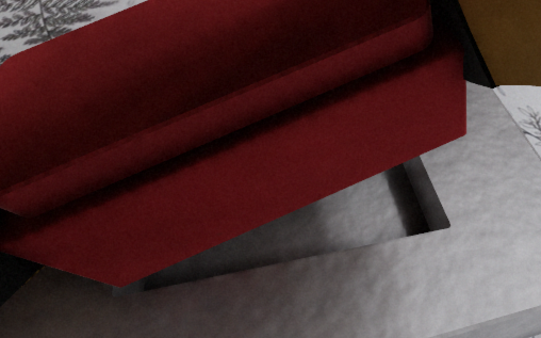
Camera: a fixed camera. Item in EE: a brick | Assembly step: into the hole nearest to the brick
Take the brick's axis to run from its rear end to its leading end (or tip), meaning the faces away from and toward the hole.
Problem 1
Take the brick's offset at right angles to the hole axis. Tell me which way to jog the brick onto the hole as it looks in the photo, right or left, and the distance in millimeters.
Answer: Right, 0.9 millimeters
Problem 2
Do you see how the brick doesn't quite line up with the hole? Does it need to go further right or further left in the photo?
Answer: It needs to go further right.
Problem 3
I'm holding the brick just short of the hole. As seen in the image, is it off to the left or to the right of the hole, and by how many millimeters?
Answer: To the left, 0.9 mm
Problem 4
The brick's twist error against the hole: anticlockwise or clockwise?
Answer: The twist error is anticlockwise.
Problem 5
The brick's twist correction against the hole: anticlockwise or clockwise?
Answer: The twist correction is clockwise.
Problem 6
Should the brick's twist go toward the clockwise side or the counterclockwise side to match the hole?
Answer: clockwise
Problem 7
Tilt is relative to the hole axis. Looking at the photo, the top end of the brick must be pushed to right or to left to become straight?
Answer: right
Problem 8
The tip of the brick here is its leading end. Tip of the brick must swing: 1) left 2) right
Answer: 1
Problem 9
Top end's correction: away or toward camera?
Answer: away
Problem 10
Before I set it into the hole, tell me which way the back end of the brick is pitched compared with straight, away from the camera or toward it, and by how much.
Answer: Toward the camera by 6°
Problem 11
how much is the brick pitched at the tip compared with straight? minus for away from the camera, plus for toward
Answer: -6°
